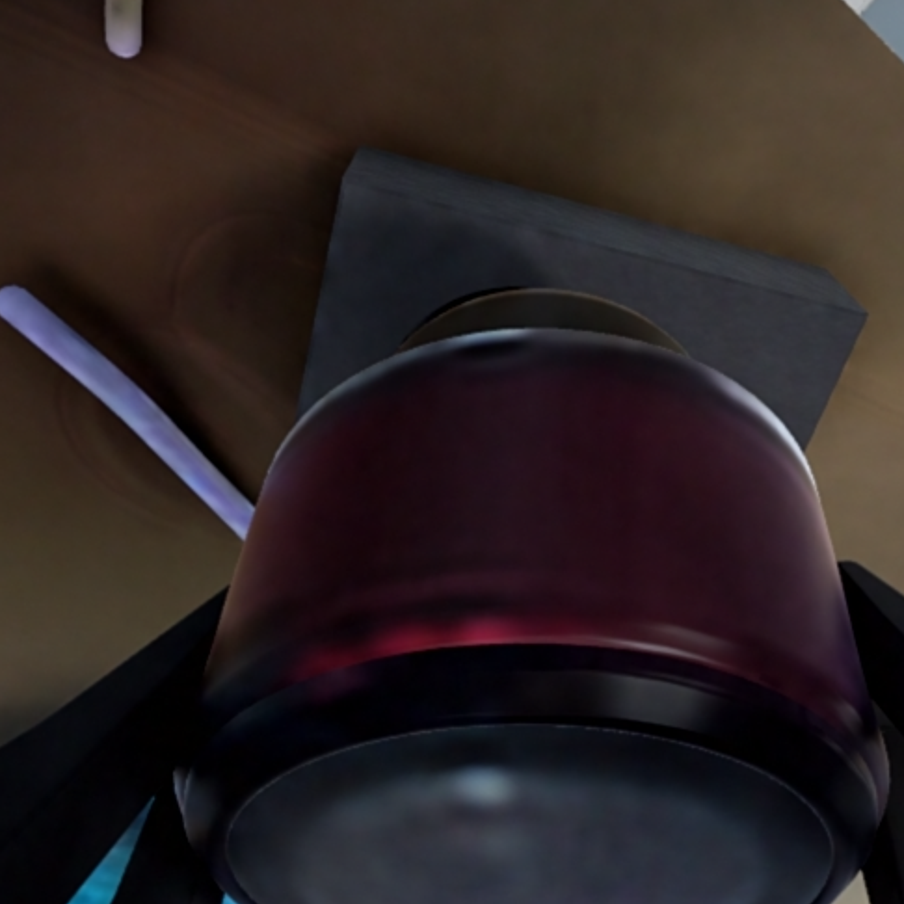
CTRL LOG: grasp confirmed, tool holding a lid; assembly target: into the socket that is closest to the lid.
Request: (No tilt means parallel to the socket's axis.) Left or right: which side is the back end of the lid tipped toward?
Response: Left
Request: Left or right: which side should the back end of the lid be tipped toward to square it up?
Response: Right
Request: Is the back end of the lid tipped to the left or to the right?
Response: left
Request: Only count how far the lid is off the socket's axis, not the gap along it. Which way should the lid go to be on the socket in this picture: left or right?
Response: left
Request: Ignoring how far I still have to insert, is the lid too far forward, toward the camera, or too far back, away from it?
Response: It's too far forward.
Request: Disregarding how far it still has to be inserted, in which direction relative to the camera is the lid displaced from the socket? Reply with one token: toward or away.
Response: toward
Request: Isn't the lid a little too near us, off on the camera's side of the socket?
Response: Yes
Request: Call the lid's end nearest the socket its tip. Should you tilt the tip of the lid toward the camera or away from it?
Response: away
